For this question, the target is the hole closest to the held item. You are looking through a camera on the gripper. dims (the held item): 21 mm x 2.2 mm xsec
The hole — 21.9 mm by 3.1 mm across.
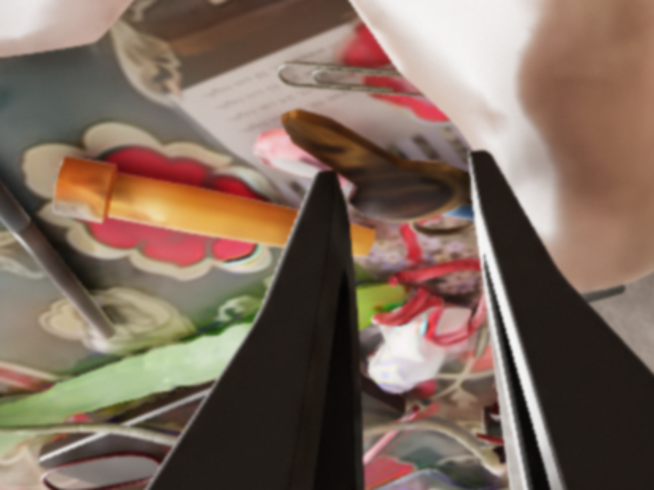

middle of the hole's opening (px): (582, 297)
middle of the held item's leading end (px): (470, 228)
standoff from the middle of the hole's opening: 55 mm
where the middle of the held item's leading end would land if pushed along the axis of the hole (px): (565, 289)
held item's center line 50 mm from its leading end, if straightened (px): (315, 130)
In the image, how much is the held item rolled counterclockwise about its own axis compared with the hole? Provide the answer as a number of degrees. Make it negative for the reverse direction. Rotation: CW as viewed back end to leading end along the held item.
1
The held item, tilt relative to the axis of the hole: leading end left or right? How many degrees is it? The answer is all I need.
right, 1°
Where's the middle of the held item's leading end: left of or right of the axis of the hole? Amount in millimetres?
left, 4 mm
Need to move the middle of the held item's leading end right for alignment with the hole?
yes
